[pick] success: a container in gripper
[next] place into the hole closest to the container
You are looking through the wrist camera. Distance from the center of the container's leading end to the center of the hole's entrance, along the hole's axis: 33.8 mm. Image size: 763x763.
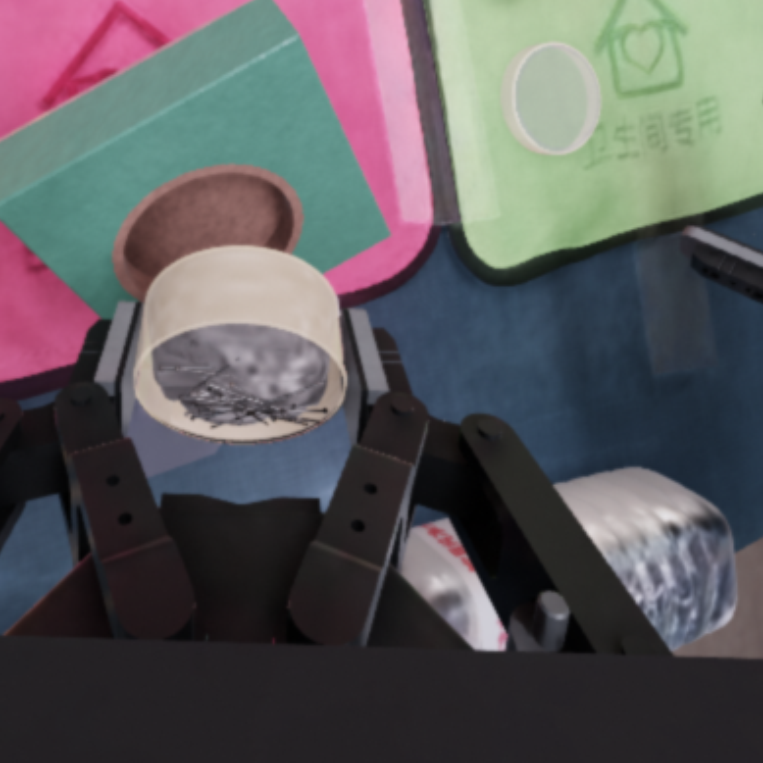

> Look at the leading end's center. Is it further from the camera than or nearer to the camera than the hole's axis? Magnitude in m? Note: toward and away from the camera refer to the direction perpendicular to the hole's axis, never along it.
nearer, 0.0039 m
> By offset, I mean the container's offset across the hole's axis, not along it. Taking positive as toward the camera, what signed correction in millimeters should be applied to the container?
-3.9 mm
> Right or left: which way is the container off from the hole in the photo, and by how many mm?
Right, 1.2 mm
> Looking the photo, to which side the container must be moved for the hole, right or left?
Left
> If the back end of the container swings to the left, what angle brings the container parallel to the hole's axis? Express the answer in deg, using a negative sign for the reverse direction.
-18
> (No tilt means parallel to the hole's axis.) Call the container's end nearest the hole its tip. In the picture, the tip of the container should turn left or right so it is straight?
left
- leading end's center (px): (241, 311)
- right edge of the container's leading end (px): (337, 298)
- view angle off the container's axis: 53°
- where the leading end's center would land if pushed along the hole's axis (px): (211, 233)
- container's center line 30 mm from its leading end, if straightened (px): (275, 400)
